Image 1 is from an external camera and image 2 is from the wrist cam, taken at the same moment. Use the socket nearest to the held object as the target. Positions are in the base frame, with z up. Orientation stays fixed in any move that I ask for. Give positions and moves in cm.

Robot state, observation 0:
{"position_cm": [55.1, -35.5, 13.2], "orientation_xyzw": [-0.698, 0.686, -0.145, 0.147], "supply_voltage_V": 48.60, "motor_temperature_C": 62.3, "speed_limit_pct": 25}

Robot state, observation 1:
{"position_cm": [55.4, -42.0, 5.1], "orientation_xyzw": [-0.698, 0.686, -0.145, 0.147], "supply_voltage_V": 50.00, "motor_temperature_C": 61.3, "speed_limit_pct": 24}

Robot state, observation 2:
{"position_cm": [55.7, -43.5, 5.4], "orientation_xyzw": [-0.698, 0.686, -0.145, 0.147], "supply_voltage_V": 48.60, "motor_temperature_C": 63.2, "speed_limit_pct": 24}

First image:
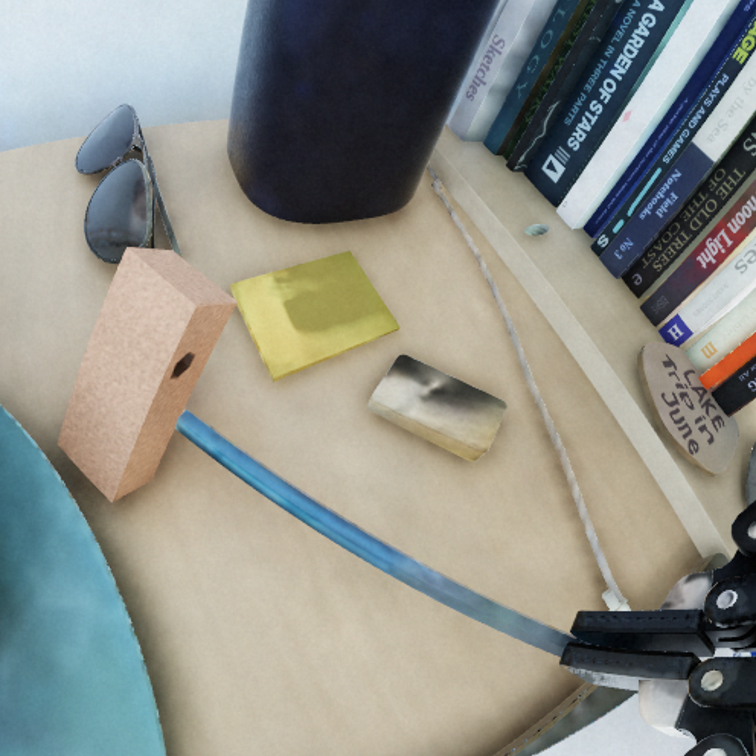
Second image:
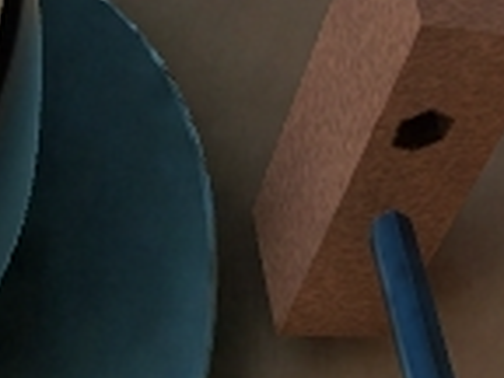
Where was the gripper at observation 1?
[55.4, -42.0, 5.1]
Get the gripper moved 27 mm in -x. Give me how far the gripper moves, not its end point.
[-2.7, 0.0, 0.0]
